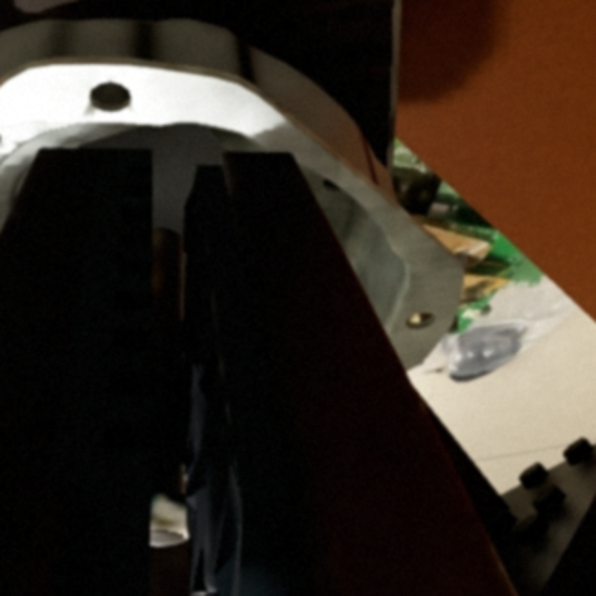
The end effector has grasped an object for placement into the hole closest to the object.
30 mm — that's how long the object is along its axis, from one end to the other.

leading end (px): (160, 236)
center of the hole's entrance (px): (110, 97)
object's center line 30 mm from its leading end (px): (158, 535)
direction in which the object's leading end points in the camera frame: [0.01, -0.72, 0.69]
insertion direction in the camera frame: [-0.01, -0.72, 0.70]
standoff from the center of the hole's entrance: 17.4 mm
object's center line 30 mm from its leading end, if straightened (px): (163, 535)
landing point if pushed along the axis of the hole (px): (159, 108)
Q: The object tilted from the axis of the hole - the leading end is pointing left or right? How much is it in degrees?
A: right, 0.7 degrees
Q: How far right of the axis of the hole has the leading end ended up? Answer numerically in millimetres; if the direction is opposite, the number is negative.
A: 5.4
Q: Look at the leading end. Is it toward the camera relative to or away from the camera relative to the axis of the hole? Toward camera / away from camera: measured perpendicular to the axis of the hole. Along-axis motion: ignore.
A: away
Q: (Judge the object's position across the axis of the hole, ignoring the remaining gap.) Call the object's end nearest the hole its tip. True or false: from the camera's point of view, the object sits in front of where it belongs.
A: False
